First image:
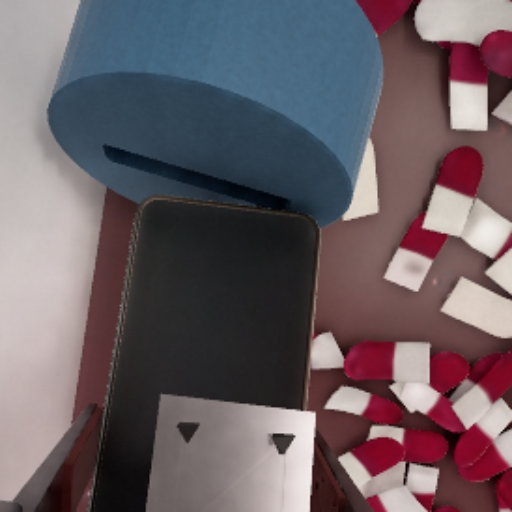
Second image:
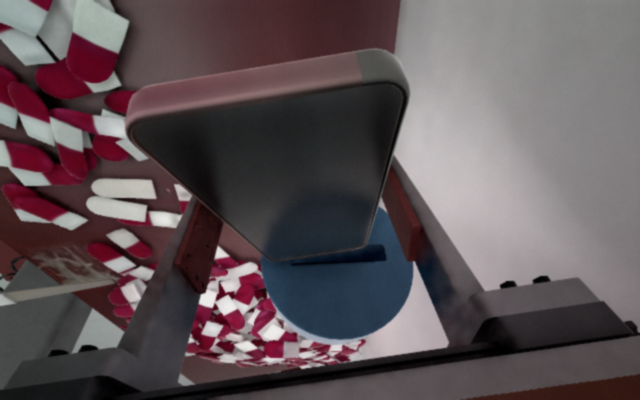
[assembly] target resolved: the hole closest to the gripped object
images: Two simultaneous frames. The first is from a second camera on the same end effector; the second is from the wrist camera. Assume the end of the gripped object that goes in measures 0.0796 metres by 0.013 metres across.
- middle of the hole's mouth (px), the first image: (196, 179)
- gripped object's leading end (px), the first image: (229, 207)
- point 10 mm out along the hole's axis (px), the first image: (190, 201)
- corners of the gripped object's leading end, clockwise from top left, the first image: (150, 190), (312, 211), (304, 224), (152, 204)
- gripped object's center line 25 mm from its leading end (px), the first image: (222, 262)
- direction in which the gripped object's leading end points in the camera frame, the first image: [0.13, -0.98, 0.16]
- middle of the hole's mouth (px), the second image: (337, 254)
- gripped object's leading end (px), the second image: (317, 248)
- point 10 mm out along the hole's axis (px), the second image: (338, 250)
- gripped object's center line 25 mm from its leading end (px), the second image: (314, 239)
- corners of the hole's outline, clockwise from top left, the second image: (288, 248), (383, 244), (387, 260), (288, 265)
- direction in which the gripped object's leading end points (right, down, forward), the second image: [0.08, 0.42, 0.90]
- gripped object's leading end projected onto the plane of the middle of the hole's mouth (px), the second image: (317, 251)
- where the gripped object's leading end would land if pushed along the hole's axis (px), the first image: (233, 193)
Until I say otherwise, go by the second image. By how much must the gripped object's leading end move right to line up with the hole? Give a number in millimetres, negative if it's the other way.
+17.3
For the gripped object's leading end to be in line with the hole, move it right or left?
right
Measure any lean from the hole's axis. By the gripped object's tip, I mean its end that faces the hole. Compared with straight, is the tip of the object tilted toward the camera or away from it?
The tip is tilted 9° away from the camera.
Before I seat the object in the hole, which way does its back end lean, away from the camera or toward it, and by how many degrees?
Toward the camera, by 9 degrees.
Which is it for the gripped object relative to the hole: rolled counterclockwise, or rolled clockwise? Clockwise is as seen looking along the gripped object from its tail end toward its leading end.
counterclockwise
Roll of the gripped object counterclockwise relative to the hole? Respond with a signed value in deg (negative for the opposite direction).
+4
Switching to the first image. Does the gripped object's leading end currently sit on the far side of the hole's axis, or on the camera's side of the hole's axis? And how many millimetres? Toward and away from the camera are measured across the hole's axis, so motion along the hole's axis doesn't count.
3.8 mm to the far side
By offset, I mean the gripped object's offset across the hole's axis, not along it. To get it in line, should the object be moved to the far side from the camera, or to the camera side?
To the camera side, 3.8 mm.
